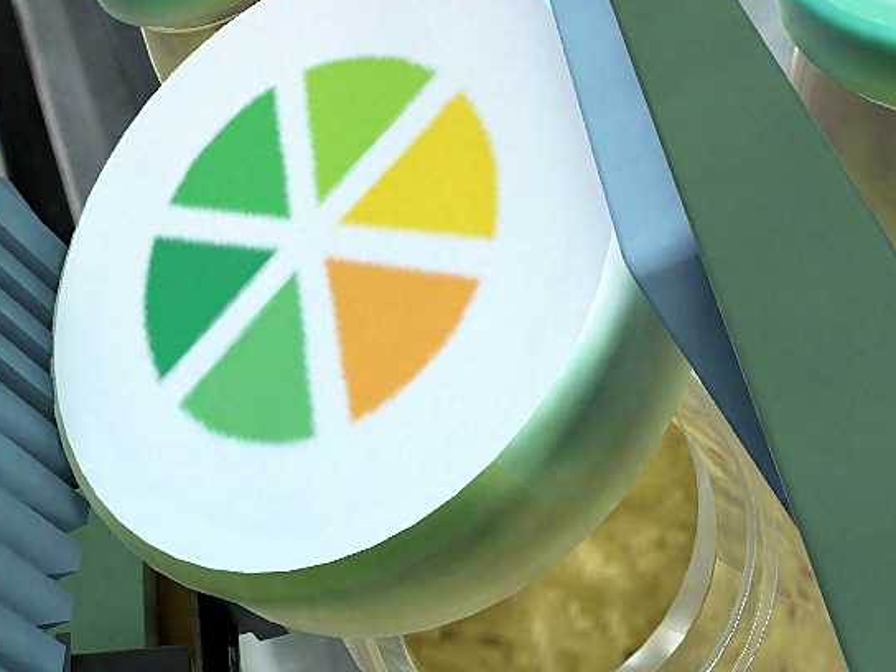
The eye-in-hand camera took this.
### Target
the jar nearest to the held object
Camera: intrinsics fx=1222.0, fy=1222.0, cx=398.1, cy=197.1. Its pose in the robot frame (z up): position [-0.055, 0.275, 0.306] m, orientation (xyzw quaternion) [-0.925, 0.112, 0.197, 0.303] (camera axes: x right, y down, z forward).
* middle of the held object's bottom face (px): (393, 299)
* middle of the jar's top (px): (509, 505)
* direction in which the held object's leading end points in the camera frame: [0.50, 0.43, 0.75]
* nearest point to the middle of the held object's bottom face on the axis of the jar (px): (345, 357)
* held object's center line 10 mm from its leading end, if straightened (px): (335, 238)
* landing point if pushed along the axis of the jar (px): (546, 459)

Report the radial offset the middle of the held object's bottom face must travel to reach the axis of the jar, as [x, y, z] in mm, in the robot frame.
[-4.7, -3.8, 0.0]

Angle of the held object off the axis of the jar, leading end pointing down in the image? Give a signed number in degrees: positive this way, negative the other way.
-5

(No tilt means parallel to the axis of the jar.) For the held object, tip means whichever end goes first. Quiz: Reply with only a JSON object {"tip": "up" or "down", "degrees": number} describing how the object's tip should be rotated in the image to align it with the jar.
{"tip": "down", "degrees": 5}

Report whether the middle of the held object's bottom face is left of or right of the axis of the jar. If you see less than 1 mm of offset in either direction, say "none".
right

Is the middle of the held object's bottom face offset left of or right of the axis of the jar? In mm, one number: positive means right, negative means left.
4.3

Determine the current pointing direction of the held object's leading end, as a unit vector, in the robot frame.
[0.08, 0.07, -0.99]

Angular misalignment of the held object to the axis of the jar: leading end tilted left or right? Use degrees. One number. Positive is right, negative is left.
4

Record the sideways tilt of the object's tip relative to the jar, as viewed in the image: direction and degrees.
Right, 4°

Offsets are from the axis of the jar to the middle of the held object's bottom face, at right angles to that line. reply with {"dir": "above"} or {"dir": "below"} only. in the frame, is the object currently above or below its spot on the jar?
{"dir": "above"}

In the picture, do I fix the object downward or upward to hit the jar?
Fix it downward in the picture.

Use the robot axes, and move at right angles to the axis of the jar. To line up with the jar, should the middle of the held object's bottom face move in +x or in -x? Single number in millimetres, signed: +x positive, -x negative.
-4.7

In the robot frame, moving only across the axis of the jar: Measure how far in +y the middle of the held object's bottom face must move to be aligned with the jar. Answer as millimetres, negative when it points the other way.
-3.8
